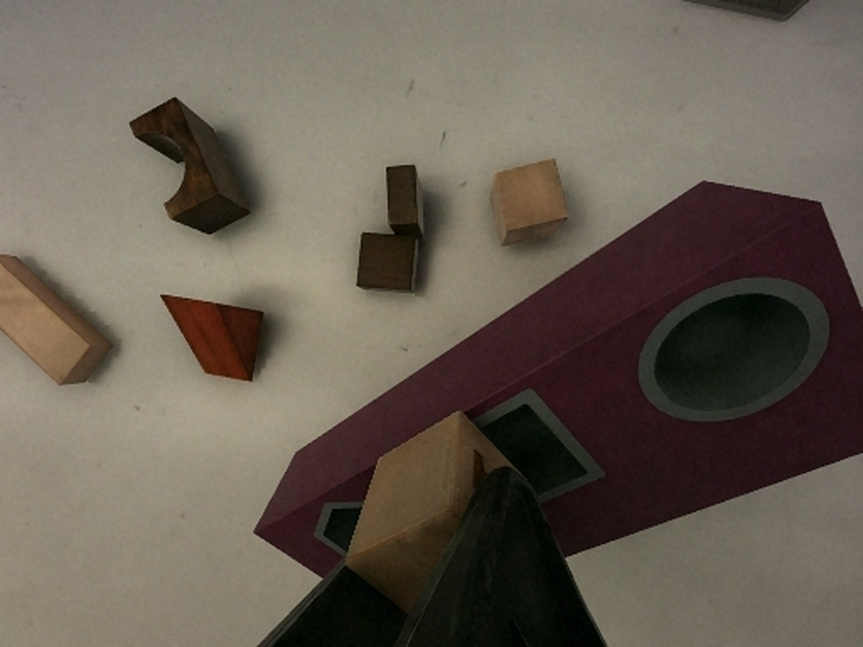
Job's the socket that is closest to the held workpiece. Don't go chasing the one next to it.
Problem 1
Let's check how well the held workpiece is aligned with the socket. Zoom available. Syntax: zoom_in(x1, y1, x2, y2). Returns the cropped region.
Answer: zoom_in(210, 227, 630, 647)
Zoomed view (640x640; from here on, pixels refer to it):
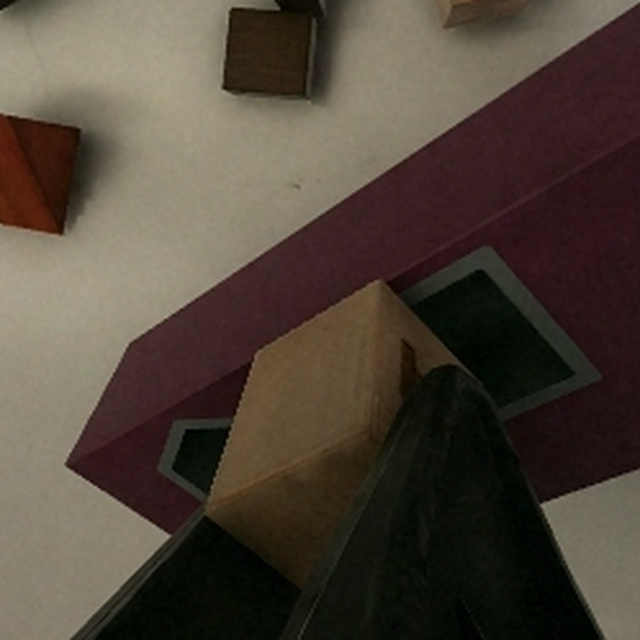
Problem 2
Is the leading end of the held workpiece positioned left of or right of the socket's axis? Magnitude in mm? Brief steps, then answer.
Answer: Leading end at [367, 367], socket at [456, 360]
Gap along the axis ≈ 1.6 mm
Pushed straight in, it lands at [367, 359]
Its miss has a component of 88.7 px left
Scale that way ≈ 5.39 px/mm
Offset = 88.7 / 5.39 = 16.5 mm
So: Left, 16.5 mm
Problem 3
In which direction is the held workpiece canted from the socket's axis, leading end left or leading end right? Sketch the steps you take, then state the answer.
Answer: Leading end at [367, 367]
20 mm back along its center line: [358, 469]
If it were straight, that would be at [363, 473]
The difference has a component of 4.4 px left
At about 6.5 px/mm, that's 4.4 / 6.5 = 0.7 mm
Its rear end leans asin(0.7 / 20) = 2° that way, so its leading end points right
So: Right
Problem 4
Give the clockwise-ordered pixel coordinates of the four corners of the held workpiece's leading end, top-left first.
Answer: [255, 350], [380, 275], [483, 383], [356, 443]
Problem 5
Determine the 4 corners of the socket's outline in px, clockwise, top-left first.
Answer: [338, 346], [481, 267], [576, 374], [436, 435]
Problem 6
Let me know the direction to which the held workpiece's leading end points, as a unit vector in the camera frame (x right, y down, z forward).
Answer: [0.12, -0.42, 0.90]
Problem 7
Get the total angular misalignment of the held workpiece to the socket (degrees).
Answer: 3 degrees
